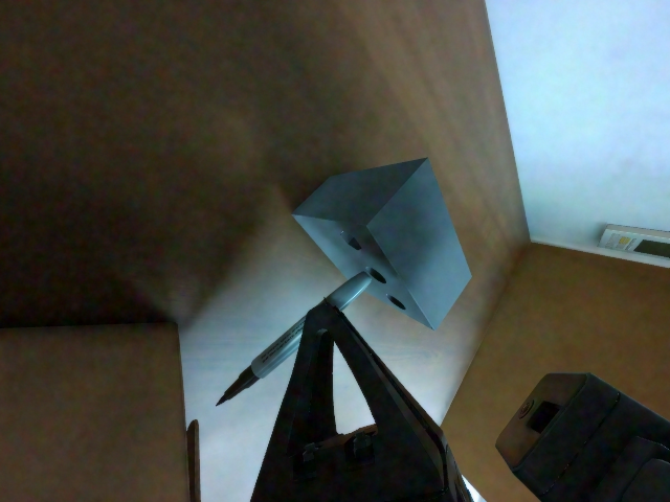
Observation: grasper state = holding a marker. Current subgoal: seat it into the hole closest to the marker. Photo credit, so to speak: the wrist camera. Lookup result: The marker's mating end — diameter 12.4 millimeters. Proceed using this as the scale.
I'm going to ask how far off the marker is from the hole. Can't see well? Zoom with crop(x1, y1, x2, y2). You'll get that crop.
crop(300, 220, 410, 330)
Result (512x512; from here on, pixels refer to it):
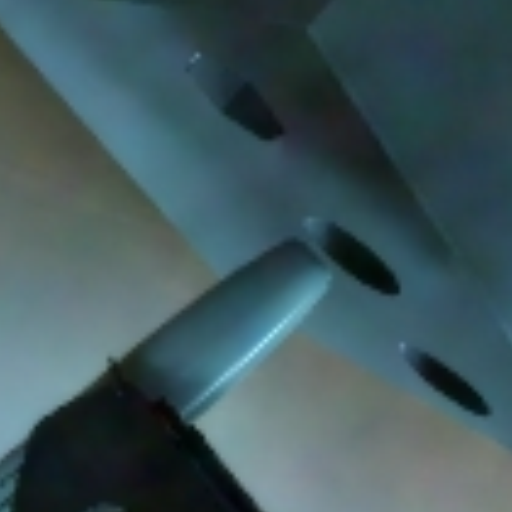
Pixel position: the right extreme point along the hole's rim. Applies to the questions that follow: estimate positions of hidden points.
(398, 294)
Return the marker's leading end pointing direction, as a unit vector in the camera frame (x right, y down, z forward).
[0.75, -0.66, -0.03]
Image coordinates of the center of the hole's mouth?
(351, 256)
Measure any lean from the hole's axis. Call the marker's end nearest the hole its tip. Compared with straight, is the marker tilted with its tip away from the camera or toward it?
It's tilted with its tip toward the camera.
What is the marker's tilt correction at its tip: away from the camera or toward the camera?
The tip needs 14° away from the camera.
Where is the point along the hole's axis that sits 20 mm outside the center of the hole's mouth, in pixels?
(251, 377)
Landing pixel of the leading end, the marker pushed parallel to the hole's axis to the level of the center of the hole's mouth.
(329, 239)
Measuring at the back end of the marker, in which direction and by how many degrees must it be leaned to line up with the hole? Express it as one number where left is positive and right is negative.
-9°
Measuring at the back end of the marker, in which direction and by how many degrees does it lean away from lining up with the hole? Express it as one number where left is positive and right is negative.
+9°
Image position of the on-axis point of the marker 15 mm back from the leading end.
(226, 331)
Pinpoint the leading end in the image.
(316, 255)
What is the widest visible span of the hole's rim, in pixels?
119
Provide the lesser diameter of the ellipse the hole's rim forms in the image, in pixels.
32
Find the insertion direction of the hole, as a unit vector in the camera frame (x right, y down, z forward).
[0.66, -0.72, 0.24]
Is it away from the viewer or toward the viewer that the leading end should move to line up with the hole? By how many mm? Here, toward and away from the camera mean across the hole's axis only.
Hard to tell from this view: probably between 8.0 mm toward and 2.0 mm away. I'd look again from closer, or from another side.
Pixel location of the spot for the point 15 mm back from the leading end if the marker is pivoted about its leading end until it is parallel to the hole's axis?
(240, 344)
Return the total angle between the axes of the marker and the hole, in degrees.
17
